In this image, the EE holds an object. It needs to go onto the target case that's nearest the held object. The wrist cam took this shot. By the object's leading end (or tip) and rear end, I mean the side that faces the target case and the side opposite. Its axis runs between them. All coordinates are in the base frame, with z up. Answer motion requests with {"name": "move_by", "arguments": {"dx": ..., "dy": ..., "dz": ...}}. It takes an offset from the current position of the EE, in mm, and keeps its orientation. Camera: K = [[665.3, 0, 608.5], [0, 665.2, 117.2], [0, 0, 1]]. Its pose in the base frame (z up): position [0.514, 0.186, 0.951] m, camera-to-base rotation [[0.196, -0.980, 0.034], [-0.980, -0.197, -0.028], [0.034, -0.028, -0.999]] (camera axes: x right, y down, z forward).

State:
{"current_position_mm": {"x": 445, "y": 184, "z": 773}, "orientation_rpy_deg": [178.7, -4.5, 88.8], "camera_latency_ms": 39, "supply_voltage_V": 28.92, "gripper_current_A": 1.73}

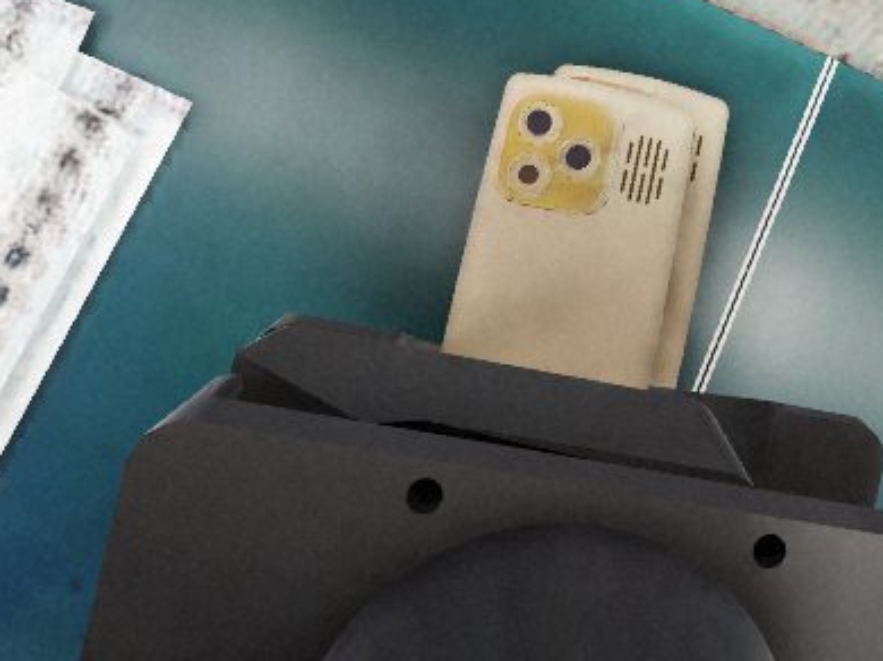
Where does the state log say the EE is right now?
{"x": 445, "y": 184, "z": 773}
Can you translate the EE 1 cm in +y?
{"name": "move_by", "arguments": {"dx": 0, "dy": 10, "dz": 0}}
